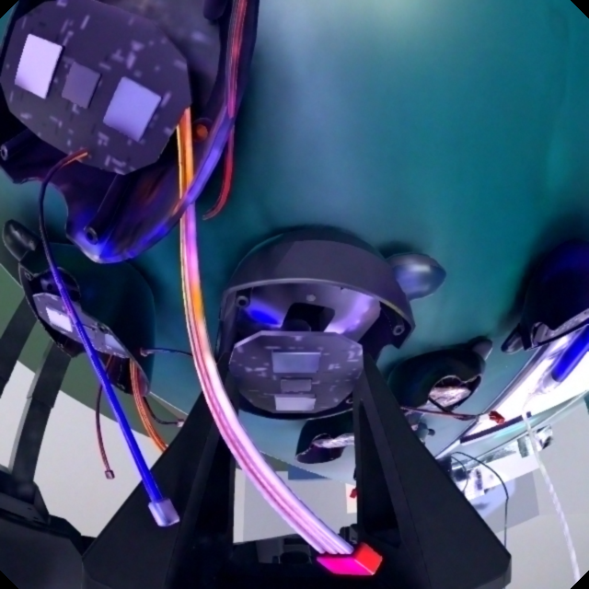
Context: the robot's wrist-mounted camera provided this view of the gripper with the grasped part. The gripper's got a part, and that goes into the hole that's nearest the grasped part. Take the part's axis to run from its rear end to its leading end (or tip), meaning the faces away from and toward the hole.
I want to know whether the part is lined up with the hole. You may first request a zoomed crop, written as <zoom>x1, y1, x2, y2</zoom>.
<zoom>240, 220, 430, 410</zoom>
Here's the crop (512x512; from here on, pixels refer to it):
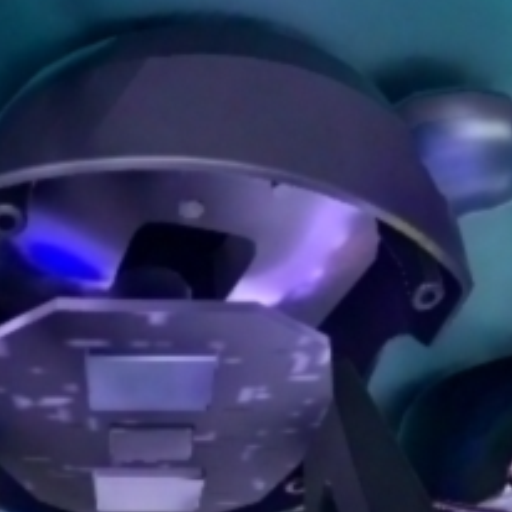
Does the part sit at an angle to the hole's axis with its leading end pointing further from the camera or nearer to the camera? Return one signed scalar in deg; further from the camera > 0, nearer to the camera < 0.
-1
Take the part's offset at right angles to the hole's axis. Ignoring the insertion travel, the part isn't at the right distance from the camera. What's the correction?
Move it farther from the camera.
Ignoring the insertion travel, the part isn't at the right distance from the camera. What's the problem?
It's too close to the camera.
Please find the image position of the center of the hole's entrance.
x=183, y=267
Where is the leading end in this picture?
x=149, y=286
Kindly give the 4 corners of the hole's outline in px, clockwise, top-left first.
x=141, y=216, x=266, y=240, x=219, y=309, x=107, y=291
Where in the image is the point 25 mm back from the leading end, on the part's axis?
x=150, y=447
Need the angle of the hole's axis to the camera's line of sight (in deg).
53 degrees
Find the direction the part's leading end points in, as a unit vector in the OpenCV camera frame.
[-0.01, -0.75, 0.66]
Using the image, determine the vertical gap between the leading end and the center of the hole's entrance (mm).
13 mm
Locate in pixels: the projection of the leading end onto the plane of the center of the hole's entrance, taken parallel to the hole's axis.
x=148, y=217
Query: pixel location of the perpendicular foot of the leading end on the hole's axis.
x=186, y=332
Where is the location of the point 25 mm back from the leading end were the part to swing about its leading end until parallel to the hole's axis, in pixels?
x=150, y=446
